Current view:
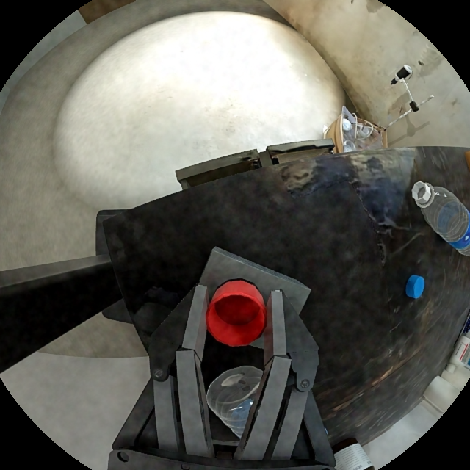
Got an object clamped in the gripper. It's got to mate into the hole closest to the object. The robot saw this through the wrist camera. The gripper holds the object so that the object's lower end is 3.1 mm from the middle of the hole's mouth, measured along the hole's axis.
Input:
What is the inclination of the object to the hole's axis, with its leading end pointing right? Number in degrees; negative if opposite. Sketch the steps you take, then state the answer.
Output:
Leading end at [237, 304]
20 mm back along its center line: [236, 315]
If it were straight, that would be at [239, 315]
The difference has a component of 2.2 px left
At about 1.66 px/mm, that's 2.2 / 1.66 = 1.3 mm
Its rear end leans asin(1.3 / 20) = 4° that way, so its leading end points right
So: 4
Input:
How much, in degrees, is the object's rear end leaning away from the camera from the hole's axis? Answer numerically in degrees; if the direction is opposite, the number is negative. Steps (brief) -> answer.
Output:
If it were straight, the object would be seen about 21° from end-on
It's seen about 20° from end-on
Its rear end leans 21 - 20 = 1° toward the camera, so its leading end points away from the camera
So: -1
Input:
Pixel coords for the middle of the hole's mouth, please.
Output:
[237, 302]
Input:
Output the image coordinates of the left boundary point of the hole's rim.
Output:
[211, 305]
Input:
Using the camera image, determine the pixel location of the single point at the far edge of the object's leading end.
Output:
[240, 326]
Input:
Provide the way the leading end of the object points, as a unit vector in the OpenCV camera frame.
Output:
[0.04, 0.02, 1.00]
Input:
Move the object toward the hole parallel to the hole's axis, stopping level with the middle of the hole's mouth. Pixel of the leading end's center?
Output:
[237, 302]
